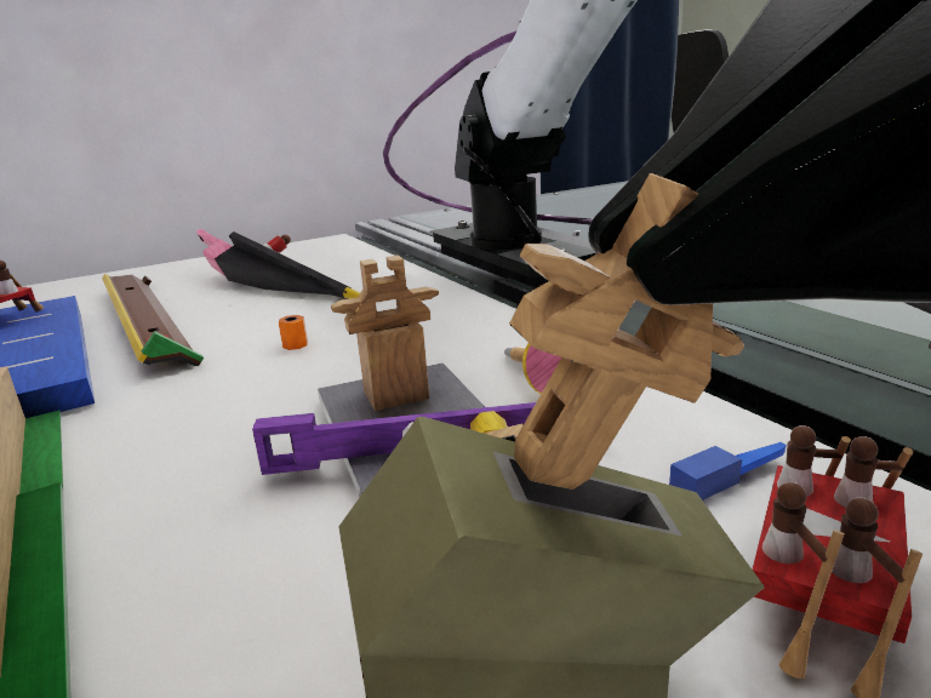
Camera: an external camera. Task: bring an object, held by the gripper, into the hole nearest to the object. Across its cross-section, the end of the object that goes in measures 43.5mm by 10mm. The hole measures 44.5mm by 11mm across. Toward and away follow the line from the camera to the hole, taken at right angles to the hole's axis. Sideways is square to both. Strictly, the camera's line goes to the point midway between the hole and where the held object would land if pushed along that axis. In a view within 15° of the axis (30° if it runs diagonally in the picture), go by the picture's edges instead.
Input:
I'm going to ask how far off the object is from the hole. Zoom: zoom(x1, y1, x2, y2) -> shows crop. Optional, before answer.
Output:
zoom(270, 120, 840, 690)
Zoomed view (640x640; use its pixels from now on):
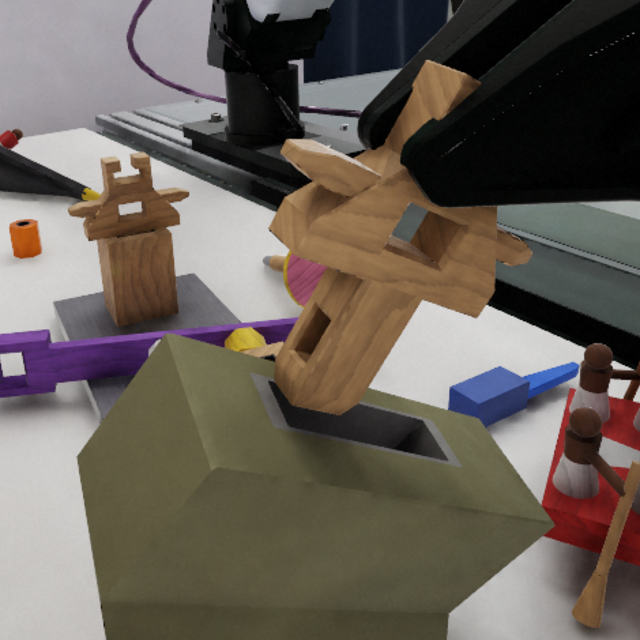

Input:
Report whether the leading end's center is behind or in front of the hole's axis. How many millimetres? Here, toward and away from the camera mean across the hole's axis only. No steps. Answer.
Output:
13.1 mm in front

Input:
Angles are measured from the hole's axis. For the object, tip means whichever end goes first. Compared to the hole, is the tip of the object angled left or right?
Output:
Right.

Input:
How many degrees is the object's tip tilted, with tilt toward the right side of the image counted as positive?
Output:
10°

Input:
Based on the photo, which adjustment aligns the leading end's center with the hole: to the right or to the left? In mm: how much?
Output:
10.6 mm right

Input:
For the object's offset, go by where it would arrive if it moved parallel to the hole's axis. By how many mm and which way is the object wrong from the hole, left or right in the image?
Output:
10.6 mm left

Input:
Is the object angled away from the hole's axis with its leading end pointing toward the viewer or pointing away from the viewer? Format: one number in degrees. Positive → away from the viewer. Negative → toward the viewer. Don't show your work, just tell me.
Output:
-5

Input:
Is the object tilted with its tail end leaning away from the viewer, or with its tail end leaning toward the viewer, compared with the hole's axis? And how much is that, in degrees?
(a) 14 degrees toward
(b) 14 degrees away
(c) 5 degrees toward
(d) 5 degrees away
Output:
d

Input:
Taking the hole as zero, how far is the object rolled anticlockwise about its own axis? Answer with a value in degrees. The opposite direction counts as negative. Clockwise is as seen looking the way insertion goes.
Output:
-1

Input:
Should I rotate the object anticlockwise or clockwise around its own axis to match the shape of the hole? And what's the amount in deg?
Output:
1 degree anticlockwise

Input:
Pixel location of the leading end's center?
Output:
(306,398)

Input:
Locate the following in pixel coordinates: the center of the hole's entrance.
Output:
(363,423)

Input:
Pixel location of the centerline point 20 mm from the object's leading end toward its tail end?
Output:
(361,306)

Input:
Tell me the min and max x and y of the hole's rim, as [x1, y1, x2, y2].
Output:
[267, 380, 449, 461]

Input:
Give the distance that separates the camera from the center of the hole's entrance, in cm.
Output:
14.6 cm

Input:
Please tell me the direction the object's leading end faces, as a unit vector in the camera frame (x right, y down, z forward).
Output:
[-0.44, 0.86, 0.27]

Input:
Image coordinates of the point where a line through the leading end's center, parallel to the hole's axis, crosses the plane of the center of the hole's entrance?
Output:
(299,406)

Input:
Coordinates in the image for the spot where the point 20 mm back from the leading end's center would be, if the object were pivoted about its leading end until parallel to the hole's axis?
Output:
(375,320)
